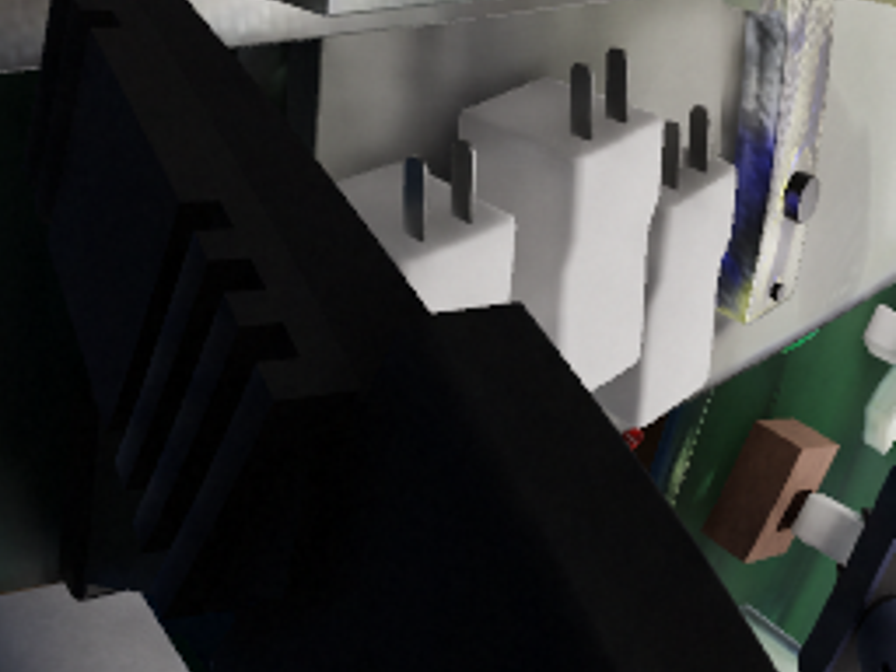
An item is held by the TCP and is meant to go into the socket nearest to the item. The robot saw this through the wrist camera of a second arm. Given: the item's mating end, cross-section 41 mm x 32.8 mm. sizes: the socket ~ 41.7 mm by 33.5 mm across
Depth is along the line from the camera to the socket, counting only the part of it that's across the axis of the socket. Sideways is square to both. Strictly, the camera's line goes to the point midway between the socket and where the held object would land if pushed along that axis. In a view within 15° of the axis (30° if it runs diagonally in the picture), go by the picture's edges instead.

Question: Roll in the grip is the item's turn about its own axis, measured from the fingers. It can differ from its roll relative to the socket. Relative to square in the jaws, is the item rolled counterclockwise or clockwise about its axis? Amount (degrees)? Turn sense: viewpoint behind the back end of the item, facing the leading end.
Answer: Unclear from this view: somewhere between 27° clockwise and 2° counterclockwise. I'd look again from closer, or from another side.
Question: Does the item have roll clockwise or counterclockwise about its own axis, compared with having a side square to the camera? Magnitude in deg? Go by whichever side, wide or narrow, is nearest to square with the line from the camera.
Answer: Unclear from this view: somewhere between 1° counterclockwise and 30° counterclockwise. A closer look or another angle would help.
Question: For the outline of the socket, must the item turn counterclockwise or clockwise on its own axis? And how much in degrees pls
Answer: Hard to tell from this view: somewhere between 2° clockwise and 27° counterclockwise. A closer look or another angle would help.
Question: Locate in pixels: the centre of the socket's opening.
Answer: [794, 510]
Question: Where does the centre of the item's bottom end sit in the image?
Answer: [806, 513]
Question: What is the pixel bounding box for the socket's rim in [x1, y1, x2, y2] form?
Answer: [773, 488, 814, 532]
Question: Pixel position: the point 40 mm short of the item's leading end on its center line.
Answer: [845, 535]
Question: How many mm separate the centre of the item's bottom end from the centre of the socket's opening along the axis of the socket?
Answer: Unclear at this size: probably 0 to 54 mm. A closer look would settle it.
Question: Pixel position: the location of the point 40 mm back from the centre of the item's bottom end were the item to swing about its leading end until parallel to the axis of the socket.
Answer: [843, 537]
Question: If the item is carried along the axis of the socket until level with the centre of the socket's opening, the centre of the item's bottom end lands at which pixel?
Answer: [797, 507]
